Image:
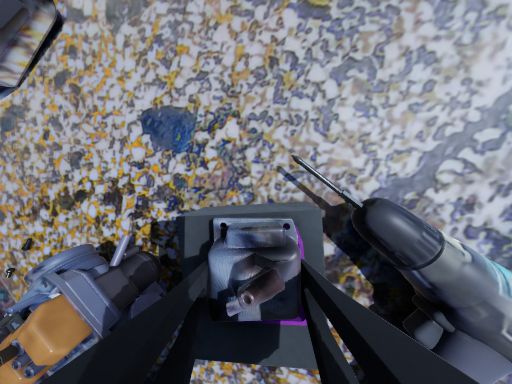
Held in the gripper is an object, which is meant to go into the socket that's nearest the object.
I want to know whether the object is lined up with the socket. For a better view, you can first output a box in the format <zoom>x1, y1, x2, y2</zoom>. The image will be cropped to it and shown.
<zoom>150, 130, 380, 360</zoom>
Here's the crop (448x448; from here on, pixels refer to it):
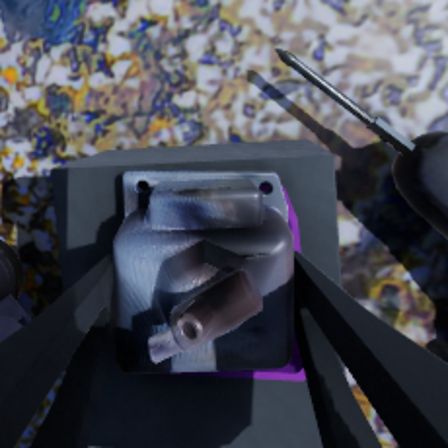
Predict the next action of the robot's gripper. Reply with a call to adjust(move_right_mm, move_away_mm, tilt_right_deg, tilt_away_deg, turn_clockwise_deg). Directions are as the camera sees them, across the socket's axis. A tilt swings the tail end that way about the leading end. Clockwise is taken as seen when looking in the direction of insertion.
adjust(6.2, 10.4, -8, 2, -5)
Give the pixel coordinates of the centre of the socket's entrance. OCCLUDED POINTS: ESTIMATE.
(219, 283)
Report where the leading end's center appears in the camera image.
(206, 261)
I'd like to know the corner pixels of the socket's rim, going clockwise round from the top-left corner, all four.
(134, 197), (295, 192), (306, 374), (149, 366)
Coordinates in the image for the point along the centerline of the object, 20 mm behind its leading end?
(206, 296)
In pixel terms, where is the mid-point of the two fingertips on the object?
(203, 266)
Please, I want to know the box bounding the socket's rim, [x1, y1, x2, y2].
[134, 192, 306, 374]
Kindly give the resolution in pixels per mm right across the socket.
2.7
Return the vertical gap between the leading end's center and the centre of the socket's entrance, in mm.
5.8
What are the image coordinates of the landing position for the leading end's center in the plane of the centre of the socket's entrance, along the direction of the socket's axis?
(208, 254)
